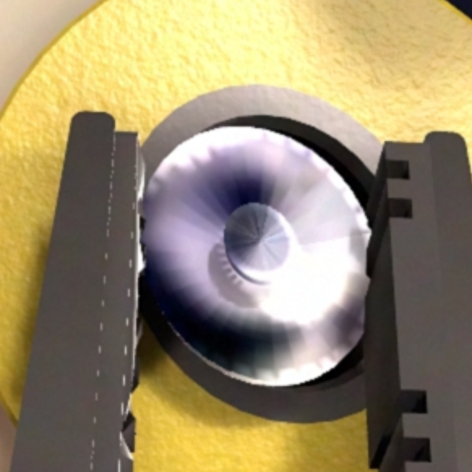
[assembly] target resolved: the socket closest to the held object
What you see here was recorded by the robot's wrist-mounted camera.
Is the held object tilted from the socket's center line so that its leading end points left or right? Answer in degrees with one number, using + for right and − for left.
0

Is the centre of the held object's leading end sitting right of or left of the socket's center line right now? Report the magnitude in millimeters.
2.8 mm left

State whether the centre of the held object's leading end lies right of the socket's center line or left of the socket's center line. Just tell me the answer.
Left

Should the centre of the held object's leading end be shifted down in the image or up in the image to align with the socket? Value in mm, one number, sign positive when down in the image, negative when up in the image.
-1.6

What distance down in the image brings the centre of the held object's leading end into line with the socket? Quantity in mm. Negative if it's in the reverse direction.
-1.6

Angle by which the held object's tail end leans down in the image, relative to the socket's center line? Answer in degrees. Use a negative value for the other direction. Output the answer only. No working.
-1

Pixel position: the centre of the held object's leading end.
(258, 266)

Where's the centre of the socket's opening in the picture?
(280, 253)

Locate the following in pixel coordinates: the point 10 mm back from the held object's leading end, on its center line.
(264, 260)

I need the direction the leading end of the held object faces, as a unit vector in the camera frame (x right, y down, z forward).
[-0.10, 0.08, 0.99]

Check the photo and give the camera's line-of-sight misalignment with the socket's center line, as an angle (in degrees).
5

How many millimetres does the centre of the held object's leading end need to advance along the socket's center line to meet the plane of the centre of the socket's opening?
Hard to tell from nearly end-on: about 0 to 9 mm. A side view would help.

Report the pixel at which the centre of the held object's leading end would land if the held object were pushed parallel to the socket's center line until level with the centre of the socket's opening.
(254, 268)
